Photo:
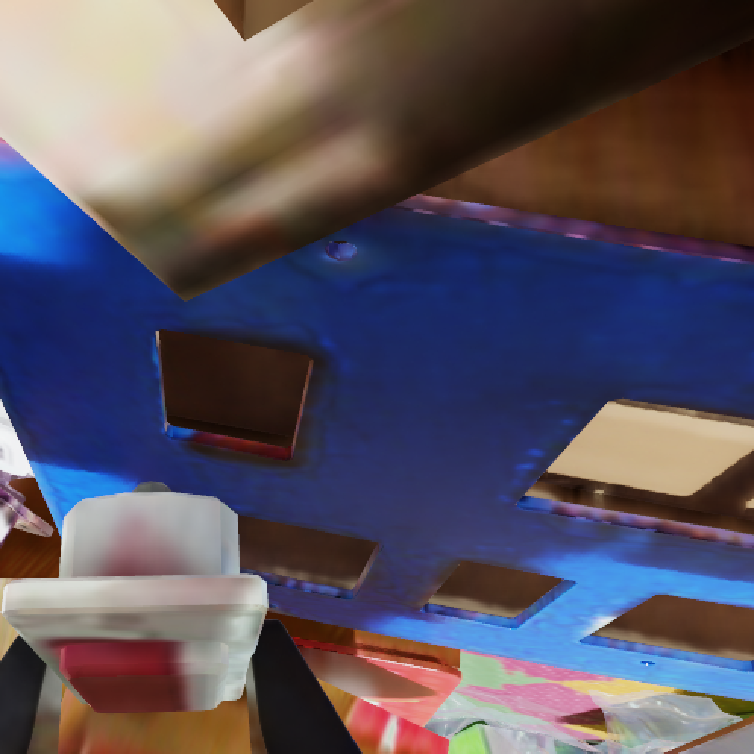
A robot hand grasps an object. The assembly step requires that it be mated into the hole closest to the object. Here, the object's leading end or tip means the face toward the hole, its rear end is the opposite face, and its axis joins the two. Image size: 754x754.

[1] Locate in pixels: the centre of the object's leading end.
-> (154, 506)

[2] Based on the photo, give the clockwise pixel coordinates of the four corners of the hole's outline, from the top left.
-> (153, 328), (314, 356), (291, 460), (165, 436)

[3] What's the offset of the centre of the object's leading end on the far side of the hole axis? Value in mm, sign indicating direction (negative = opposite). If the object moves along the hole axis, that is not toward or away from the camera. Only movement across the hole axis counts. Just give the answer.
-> -1.7

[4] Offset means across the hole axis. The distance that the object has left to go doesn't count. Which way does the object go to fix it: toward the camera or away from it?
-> Away from the camera, 1.7 mm.

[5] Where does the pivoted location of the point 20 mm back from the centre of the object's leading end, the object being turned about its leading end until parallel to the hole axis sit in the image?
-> (113, 674)

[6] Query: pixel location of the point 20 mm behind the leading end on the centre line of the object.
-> (152, 678)

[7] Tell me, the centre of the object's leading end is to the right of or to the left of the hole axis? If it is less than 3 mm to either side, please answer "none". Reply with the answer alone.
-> left

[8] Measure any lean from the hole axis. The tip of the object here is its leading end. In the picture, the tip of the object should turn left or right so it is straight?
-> right

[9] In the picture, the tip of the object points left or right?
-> left

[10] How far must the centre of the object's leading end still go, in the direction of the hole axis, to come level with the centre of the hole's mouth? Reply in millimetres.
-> 17.6 mm

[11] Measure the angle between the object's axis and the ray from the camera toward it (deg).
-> 71°

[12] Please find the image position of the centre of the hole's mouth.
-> (230, 401)
